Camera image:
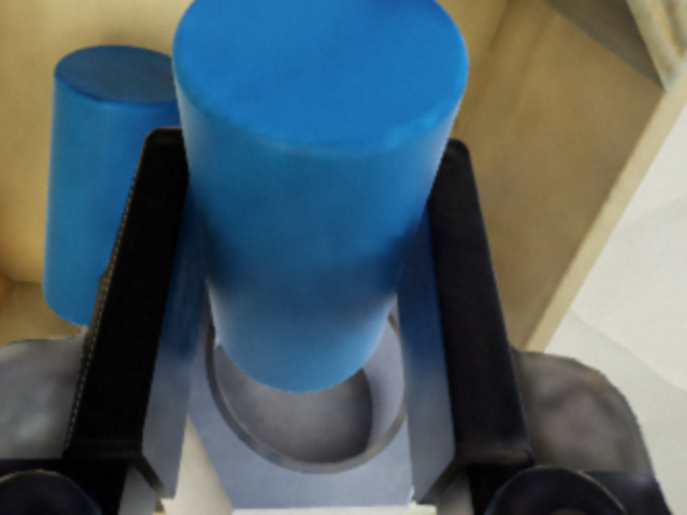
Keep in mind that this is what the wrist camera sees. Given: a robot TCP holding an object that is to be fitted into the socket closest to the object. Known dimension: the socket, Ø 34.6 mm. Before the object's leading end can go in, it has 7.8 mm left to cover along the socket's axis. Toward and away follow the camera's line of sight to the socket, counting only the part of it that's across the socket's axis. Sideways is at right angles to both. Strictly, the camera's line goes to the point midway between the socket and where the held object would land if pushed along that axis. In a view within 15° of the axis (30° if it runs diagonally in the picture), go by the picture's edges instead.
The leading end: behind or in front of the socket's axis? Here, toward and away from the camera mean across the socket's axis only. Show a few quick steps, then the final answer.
Leading end at x=299, y=304, socket at x=312, y=354
Gap along the axis ≈ 7.8 mm
Pushed straight in, it lands at x=289, y=326
Its miss has a component of 13.4 px away from the viewer
Scale that way ≈ 5.16 px/mm
Offset = 13.4 / 5.16 = 2.6 mm
Final answer: behind
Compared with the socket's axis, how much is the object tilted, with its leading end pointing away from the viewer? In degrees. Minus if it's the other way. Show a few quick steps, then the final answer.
Leading end at x=299, y=304
50 mm back along its center line: x=316, y=104
If it were straight, that would be at x=400, y=89
The difference has a component of 43.2 px toward the viewer
At about 5.36 px/mm, that's 43.2 / 5.36 = 8.1 mm
Its back end leans asin(8.1 / 50) = 9° that way, so its leading end points away from the viewer
Final answer: 9
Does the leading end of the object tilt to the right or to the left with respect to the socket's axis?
right
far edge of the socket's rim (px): x=347, y=281
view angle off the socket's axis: 29°
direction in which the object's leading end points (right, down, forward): [-0.06, 0.69, 0.72]
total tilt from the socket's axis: 13°
